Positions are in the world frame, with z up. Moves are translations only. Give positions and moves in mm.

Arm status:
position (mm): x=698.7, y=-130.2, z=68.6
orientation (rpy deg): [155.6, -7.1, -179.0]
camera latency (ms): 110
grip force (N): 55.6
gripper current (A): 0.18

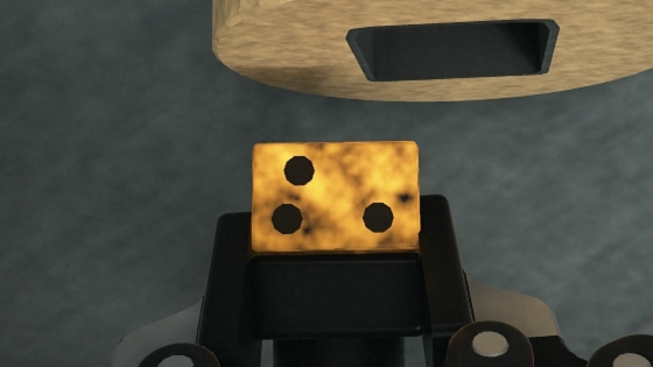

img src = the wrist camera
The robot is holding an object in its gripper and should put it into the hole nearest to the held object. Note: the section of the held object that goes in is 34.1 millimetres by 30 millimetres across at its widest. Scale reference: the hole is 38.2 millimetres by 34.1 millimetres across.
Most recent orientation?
[155.6, -7.1, -179.0]

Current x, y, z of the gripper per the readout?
x=698.7, y=-130.2, z=68.6

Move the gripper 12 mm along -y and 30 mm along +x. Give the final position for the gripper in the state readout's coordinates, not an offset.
x=728.7, y=-142.2, z=68.6
